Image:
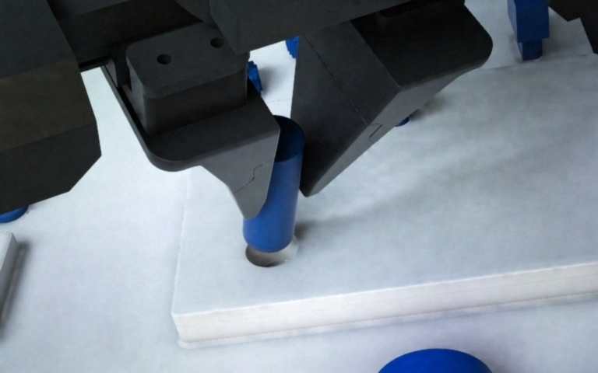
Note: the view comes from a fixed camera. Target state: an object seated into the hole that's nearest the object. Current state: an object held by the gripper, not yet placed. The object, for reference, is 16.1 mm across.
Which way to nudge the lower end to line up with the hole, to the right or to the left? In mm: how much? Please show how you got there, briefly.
Lower end at (268, 231), hole at (271, 247)
Gap along the axis ≈ 7.2 mm
Pushed straight in, it lands at (272, 248)
Its miss has a component of 0.7 px to the right
Scale that way ≈ 3.17 px/mm
Offset = 0.7 / 3.17 = 0.2 mm
So: left, 0.2 mm
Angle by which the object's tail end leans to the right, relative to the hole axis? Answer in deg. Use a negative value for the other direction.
10
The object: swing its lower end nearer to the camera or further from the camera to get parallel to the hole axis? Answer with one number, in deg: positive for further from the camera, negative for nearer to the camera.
-19
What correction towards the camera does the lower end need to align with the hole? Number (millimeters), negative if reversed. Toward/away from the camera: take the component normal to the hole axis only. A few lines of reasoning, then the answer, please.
Lower end at (268, 231), hole at (271, 247)
Gap along the axis ≈ 7.2 mm
Pushed straight in, it lands at (272, 248)
Its miss has a component of 0.3 px nearer to the camera
Scale that way ≈ 2.11 px/mm
Offset = 0.3 / 2.11 = 0.1 mm
So: -0.1
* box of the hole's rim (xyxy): [245, 229, 297, 266]
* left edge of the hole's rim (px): (245, 255)
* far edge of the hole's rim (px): (267, 231)
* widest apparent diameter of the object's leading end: 52 px
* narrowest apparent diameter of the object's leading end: 44 px
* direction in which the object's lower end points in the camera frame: [-0.06, 0.56, 0.83]
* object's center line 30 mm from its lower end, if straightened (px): (247, 157)
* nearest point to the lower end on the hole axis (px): (267, 231)
